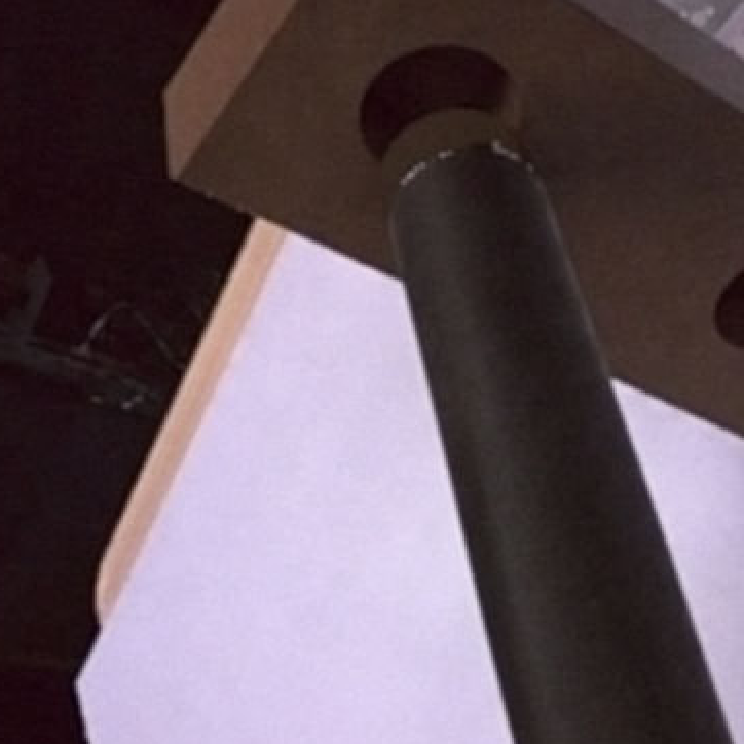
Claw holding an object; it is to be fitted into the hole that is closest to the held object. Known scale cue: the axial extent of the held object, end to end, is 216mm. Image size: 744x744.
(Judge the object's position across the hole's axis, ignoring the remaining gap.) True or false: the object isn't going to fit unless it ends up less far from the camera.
True
